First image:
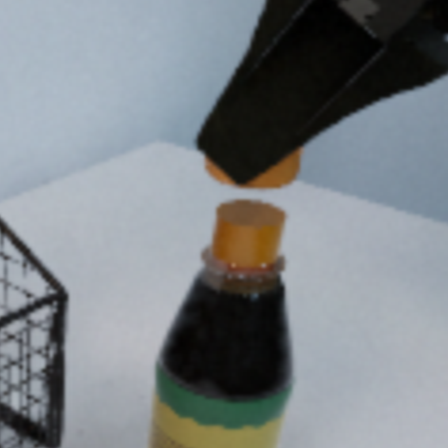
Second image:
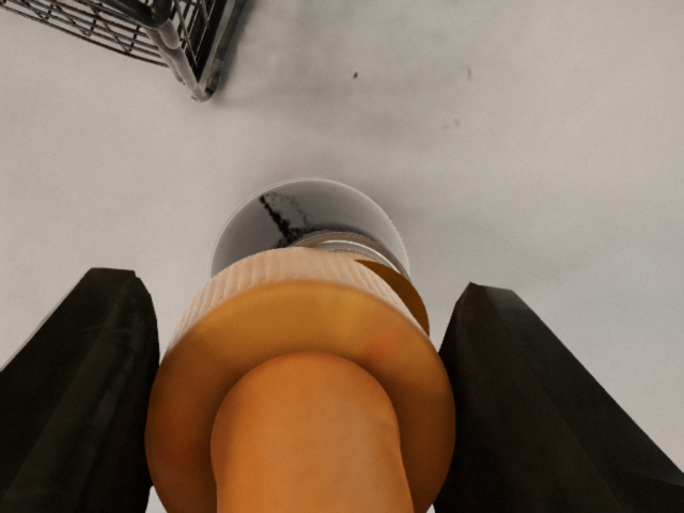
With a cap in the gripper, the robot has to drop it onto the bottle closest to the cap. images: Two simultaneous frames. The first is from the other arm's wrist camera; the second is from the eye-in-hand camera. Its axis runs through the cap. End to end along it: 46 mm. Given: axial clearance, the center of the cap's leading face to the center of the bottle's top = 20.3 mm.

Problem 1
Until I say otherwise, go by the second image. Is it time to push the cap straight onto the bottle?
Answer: Not yet. Swing the cap's tail end 2° right, pivoting on its leading end. Move the cap 0.011 m right. Then guide it straight on.
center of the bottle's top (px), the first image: (251, 213)
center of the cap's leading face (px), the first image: (250, 170)
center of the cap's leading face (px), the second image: (296, 370)
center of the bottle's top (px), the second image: (355, 336)
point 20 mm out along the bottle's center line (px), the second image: (383, 371)
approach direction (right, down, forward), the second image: [-0.16, -0.10, 0.98]
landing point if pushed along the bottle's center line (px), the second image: (286, 333)
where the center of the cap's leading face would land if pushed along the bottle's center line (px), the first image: (241, 224)
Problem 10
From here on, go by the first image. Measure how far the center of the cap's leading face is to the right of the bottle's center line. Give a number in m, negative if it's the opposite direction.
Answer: -0.003
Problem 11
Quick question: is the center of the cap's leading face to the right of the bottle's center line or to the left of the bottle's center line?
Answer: left
